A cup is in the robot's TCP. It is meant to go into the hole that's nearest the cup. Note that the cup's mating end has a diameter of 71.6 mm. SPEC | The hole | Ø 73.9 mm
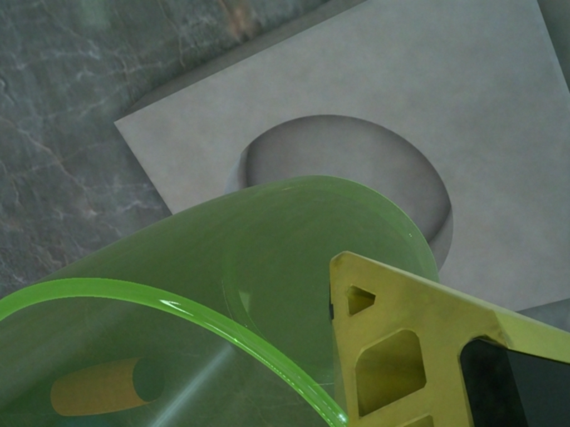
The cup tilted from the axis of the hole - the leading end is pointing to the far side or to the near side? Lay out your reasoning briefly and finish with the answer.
Leading end at (327, 281)
50 mm back along its center line: (253, 381)
If it were straight, that would be at (286, 419)
The difference has a component of 21.2 px to the near side
At about 3.32 px/mm, that's 21.2 / 3.32 = 6.4 mm
Its rear end leans asin(6.4 / 50) = 7° that way, so its leading end points to the far side
=> far side
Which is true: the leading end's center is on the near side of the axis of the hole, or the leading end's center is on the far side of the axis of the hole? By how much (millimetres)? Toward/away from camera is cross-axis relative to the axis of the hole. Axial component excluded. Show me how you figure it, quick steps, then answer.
Leading end at (327, 281), hole at (334, 223)
Gap along the axis ≈ 34.8 mm
Pushed straight in, it lands at (346, 217)
Its miss has a component of 9.0 px to the near side
Scale that way ≈ 2.67 px/mm
Offset = 9.0 / 2.67 = 3.4 mm
=> near side, 3.4 mm
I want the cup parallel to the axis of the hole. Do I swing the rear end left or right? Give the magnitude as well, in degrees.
right, 10 deg
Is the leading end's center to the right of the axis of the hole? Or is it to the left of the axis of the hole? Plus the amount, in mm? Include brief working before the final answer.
Leading end at (327, 281), hole at (334, 223)
Gap along the axis ≈ 34.8 mm
Pushed straight in, it lands at (346, 217)
Its miss has a component of 10.1 px right
Scale that way ≈ 3.16 px/mm
Offset = 10.1 / 3.16 = 3.2 mm
=> right, 3.2 mm
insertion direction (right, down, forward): [0.22, -0.50, 0.84]
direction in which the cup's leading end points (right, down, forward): [0.36, -0.33, 0.87]
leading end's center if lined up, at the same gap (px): (313, 287)
